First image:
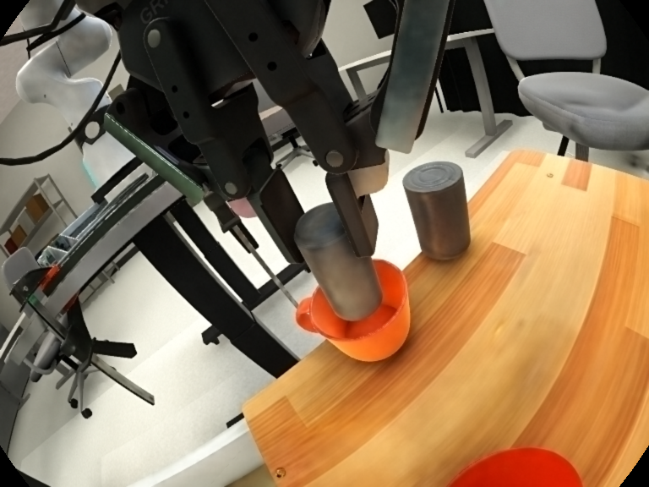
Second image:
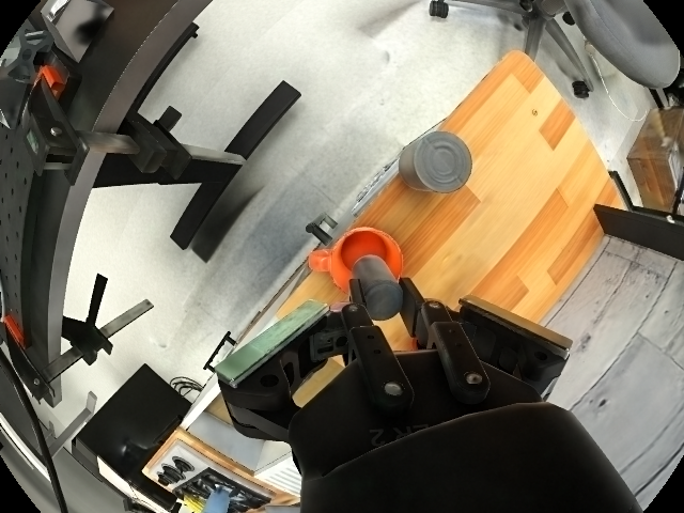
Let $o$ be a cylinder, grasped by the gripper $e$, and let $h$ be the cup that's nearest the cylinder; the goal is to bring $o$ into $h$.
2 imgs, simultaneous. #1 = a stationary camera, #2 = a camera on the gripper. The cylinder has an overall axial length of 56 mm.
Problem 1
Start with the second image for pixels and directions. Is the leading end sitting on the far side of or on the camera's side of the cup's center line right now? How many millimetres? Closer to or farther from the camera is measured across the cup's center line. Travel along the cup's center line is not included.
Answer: 5 mm to the far side
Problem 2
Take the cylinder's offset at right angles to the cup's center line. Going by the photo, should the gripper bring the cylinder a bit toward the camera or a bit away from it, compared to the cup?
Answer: A bit toward the camera, 5 mm.
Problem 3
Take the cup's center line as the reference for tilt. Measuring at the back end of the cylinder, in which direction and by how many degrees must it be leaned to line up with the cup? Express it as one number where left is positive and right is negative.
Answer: +4°
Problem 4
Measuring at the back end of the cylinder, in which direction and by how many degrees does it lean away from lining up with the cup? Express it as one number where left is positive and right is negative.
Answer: -4°
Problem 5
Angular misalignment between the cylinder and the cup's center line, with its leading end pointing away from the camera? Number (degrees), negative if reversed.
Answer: -2
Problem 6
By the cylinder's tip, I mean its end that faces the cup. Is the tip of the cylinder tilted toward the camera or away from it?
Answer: toward
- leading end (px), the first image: [357, 299]
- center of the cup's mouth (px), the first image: [355, 295]
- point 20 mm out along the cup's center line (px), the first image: [342, 271]
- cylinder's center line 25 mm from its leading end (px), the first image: [343, 268]
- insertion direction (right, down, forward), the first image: [0.41, 0.73, 0.55]
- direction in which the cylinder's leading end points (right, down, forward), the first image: [0.34, 0.72, 0.60]
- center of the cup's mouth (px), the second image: [366, 265]
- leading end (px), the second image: [369, 272]
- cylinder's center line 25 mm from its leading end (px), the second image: [374, 284]
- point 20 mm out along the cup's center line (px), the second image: [367, 273]
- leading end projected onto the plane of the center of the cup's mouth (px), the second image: [369, 271]
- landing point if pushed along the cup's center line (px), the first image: [358, 301]
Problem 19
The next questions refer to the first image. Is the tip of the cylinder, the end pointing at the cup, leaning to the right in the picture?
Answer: No
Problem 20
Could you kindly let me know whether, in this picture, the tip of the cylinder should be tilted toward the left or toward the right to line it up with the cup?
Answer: The tip should be tilted toward the right.
